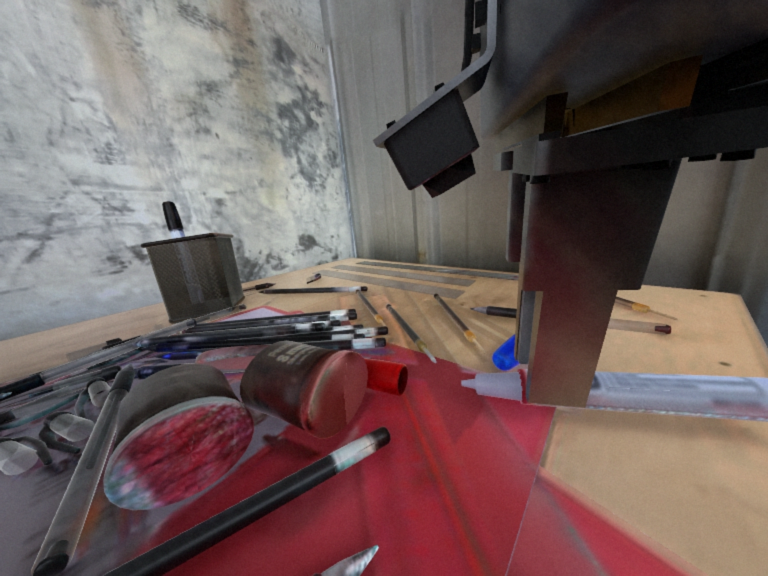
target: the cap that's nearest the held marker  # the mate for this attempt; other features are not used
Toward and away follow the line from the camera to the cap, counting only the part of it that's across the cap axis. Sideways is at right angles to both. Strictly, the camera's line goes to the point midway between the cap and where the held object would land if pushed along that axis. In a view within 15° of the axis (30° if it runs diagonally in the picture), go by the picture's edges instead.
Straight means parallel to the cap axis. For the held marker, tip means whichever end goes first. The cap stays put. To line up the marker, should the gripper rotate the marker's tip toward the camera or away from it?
Rotate the tip 4° away from the camera.
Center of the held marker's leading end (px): (461, 383)
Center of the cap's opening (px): (402, 380)
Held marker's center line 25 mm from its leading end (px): (521, 386)
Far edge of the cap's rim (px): (407, 380)
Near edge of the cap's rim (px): (398, 379)
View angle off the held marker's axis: 87°
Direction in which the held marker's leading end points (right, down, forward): [-0.95, 0.05, 0.32]
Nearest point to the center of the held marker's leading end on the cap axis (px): (461, 392)
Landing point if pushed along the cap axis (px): (402, 371)
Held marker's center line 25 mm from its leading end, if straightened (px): (521, 395)
